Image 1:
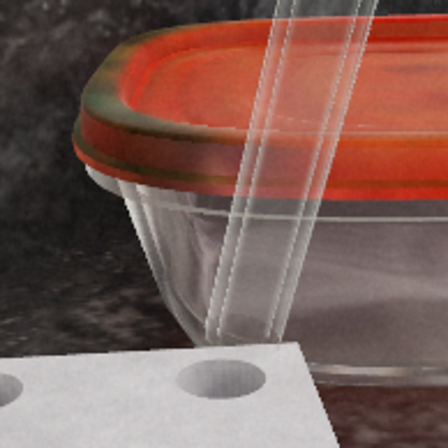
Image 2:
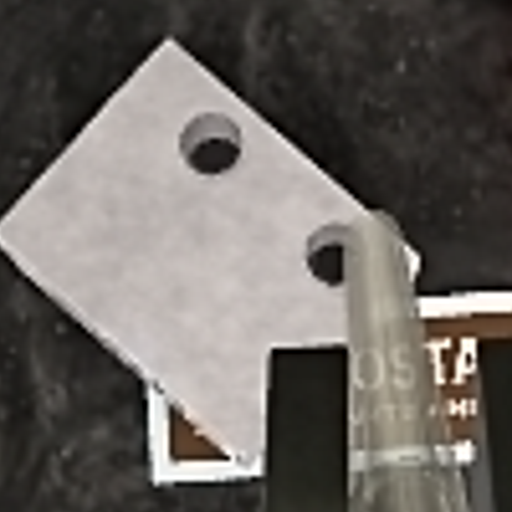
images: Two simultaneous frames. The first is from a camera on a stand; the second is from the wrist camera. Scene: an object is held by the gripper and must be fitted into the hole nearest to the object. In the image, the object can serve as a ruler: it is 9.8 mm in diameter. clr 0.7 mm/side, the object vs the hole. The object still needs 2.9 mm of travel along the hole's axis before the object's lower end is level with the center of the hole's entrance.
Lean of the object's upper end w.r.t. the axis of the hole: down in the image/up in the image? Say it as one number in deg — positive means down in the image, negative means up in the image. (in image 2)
16.6
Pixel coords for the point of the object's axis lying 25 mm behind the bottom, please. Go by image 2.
(375, 255)
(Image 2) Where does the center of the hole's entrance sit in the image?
(336, 253)
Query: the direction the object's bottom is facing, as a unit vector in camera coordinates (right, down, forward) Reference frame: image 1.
[-0.18, 0.77, 0.62]
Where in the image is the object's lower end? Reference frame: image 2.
(373, 238)
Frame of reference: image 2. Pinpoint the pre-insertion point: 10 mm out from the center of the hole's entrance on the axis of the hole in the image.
(337, 243)
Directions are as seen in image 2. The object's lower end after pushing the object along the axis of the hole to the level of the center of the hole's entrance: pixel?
(372, 241)
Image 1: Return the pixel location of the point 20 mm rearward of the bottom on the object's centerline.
(277, 198)
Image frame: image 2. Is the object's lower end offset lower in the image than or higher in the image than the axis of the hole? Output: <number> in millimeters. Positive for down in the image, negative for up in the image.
-2.1
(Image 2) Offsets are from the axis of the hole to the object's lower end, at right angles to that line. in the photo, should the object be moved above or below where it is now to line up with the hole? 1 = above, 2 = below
2
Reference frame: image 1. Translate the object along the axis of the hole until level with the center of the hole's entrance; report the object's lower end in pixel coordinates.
(242, 356)
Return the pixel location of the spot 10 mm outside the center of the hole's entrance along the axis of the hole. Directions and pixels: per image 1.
(219, 303)
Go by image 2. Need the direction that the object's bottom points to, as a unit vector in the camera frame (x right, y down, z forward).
[0.08, -0.20, 0.98]
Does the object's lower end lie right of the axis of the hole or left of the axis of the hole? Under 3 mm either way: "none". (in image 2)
Right
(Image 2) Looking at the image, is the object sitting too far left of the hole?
No
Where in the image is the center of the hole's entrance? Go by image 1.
(220, 378)
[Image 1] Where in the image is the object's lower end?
(242, 336)
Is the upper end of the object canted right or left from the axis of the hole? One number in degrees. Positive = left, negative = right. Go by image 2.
0.7
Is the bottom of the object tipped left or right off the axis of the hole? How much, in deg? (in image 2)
0.7 degrees right
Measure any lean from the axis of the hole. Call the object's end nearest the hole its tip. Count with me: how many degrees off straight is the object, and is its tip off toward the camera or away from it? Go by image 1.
11.9 degrees, away from the camera.
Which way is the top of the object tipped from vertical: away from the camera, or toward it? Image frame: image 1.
toward
